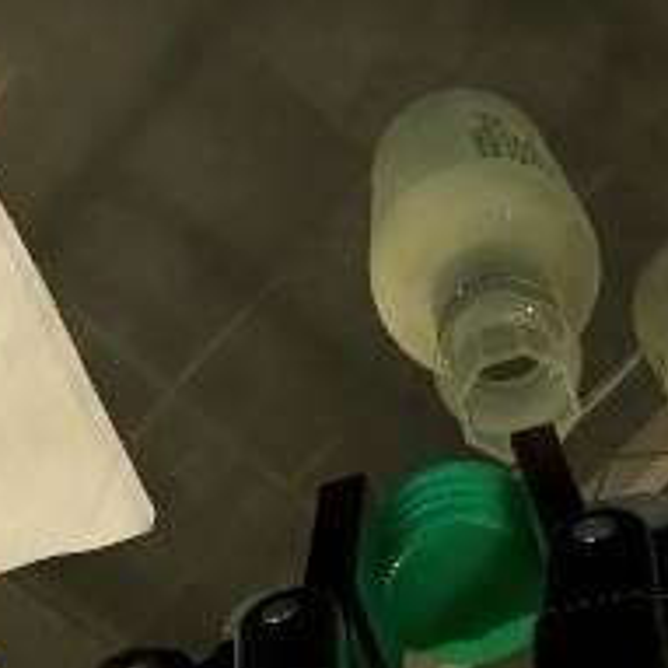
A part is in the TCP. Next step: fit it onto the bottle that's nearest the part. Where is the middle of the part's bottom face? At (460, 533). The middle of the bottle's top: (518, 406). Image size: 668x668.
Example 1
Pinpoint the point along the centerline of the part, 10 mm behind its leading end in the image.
(464, 569)
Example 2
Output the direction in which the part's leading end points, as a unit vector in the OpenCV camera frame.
[0.03, -0.43, 0.90]
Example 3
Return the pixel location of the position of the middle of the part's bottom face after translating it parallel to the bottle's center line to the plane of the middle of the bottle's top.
(455, 488)
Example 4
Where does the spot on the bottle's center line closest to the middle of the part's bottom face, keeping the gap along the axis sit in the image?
(527, 447)
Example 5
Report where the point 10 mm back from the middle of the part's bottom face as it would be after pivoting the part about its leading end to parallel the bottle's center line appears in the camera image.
(463, 568)
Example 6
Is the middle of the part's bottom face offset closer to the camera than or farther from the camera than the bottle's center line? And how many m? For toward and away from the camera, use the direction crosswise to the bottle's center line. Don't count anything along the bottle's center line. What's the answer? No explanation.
0.0127 m farther
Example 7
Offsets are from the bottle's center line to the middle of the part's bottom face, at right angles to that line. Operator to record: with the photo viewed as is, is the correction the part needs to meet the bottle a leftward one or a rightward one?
Rightward
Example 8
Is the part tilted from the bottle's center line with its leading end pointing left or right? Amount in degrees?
0 degrees
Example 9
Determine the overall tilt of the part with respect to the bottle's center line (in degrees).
1
